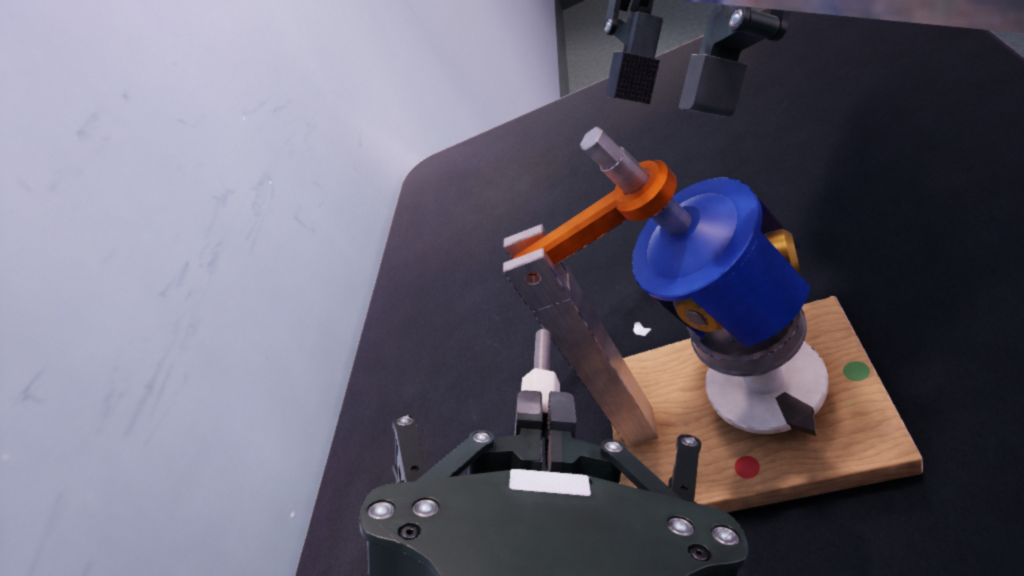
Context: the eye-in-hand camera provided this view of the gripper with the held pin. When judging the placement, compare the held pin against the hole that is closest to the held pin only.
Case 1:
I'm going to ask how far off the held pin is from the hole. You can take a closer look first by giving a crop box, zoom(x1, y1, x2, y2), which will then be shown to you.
zoom(440, 220, 630, 410)
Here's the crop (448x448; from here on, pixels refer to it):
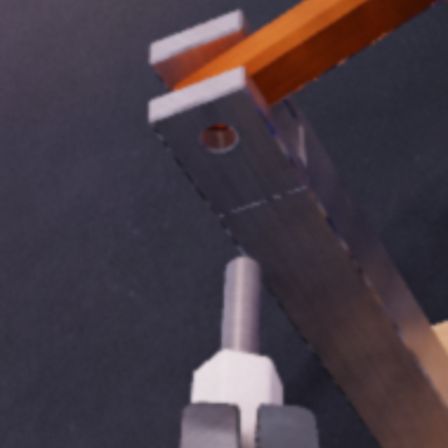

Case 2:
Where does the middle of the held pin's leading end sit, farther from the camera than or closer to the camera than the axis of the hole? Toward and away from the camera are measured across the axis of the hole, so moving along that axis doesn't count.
farther

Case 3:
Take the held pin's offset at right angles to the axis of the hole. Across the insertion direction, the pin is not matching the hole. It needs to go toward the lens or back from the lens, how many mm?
Toward the lens, 2 mm.

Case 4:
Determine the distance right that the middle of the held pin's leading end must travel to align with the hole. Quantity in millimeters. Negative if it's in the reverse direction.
-4

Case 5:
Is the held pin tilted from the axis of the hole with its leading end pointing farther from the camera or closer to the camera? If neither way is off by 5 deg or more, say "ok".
farther
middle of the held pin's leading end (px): x=243, y=267
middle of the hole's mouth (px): x=218, y=138
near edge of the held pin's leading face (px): x=243, y=254
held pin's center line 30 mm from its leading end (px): x=237, y=387
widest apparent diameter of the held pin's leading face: 34 px
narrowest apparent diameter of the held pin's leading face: 27 px
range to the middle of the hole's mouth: 26.5 cm
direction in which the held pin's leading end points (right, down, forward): [0.07, -0.56, 0.82]
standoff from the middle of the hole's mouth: 30 mm
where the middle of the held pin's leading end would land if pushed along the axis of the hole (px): x=238, y=145
